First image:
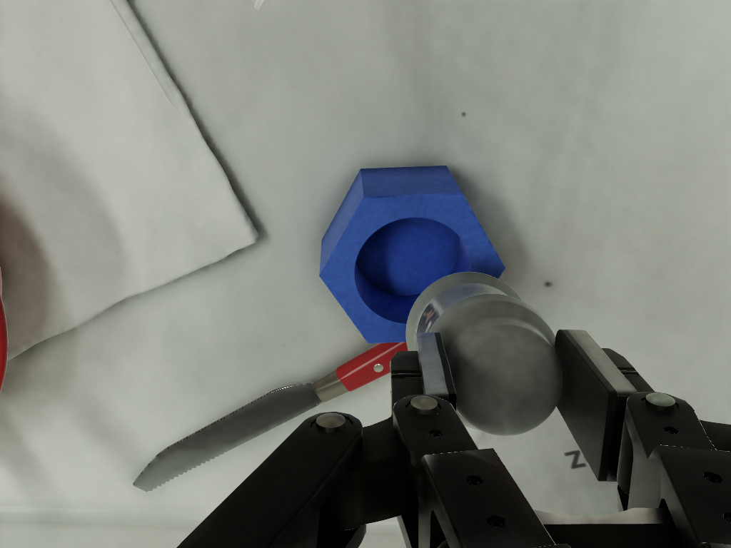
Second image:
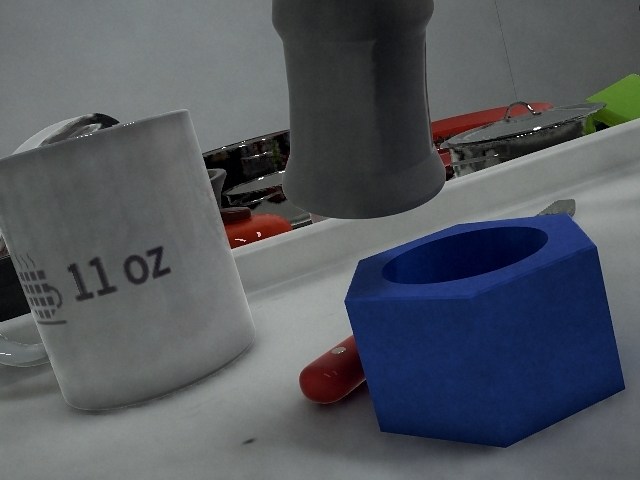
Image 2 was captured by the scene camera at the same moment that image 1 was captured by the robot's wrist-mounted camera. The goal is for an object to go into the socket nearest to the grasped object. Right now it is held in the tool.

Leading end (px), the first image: [467, 333]
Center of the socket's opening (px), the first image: [412, 272]
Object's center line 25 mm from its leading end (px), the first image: [478, 347]
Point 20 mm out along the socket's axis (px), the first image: [418, 296]
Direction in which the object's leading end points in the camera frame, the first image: [0.02, -0.08, 1.00]
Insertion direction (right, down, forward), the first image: [-0.04, -0.42, 0.91]
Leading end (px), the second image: [363, 182]
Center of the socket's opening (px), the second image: [462, 253]
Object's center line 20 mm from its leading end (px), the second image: [358, 112]
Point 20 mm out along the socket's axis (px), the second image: [445, 182]
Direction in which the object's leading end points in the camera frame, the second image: [0.09, 0.86, 0.49]
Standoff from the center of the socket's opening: 24.9 mm
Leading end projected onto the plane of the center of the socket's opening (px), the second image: [386, 267]
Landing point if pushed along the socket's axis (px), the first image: [455, 301]

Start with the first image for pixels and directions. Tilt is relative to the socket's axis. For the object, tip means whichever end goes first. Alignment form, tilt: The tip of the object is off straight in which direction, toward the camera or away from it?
The tip is off straight by 20° away from the camera.

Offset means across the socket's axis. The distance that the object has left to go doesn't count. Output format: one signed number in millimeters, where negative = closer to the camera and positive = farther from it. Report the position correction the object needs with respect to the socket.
-17.4

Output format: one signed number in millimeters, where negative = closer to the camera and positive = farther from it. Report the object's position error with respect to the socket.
17.4

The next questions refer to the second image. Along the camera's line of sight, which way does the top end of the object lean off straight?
Toward the camera

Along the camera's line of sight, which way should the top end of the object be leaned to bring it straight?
Away from the camera
